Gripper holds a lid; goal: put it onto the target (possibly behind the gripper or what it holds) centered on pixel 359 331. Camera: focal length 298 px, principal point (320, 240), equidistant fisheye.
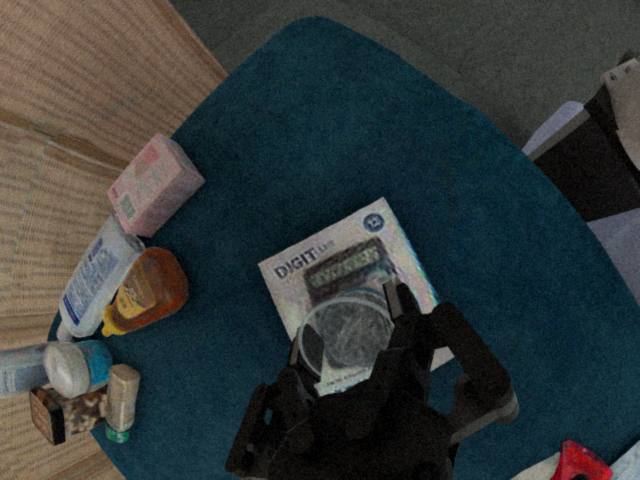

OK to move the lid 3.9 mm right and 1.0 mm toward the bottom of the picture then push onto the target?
Not yet. Swing the lid's tail end 3 degrees right and 17 degrees toward the top of the picture, pivoting on its leading end. Then make that move, and slide it straight on.
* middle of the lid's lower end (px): (350, 339)
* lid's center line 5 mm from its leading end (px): (349, 344)
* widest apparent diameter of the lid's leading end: 101 px
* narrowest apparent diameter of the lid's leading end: 86 px
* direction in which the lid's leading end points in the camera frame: [0.21, -0.20, 0.96]
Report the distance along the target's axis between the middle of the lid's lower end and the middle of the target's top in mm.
Hard to tell from nearly end-on: probably 21 to 43 mm. A side view would settle it.
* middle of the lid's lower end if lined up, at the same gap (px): (357, 341)
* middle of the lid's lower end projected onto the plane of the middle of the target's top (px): (353, 329)
